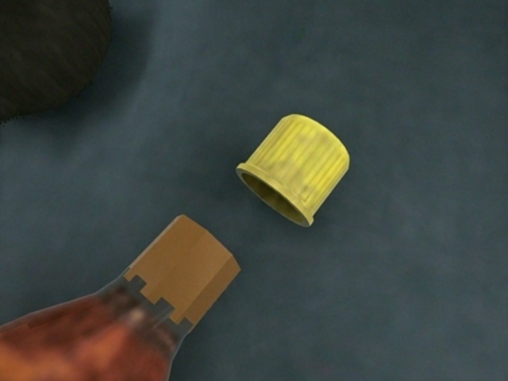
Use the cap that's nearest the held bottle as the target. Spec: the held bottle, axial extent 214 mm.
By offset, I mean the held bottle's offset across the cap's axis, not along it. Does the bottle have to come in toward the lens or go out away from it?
out

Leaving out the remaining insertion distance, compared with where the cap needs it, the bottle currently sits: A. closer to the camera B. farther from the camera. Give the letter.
A

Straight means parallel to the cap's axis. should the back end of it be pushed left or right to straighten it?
right

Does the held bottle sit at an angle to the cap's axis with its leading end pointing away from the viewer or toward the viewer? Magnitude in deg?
Away, 12 degrees

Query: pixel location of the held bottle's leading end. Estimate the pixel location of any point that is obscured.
[208, 242]

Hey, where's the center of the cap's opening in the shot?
[271, 198]

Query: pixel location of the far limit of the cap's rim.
[266, 202]

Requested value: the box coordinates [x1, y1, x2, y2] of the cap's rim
[241, 172, 303, 222]

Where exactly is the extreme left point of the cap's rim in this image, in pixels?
[241, 173]

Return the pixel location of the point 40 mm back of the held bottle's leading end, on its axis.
[111, 351]

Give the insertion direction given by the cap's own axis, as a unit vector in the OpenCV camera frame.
[0.62, -0.77, 0.17]

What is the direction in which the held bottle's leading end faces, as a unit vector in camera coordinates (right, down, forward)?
[0.62, -0.70, 0.36]

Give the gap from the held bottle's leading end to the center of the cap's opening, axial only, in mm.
25.7 mm

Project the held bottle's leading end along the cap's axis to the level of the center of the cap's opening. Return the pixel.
[258, 180]

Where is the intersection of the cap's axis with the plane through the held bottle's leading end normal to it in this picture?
[226, 255]
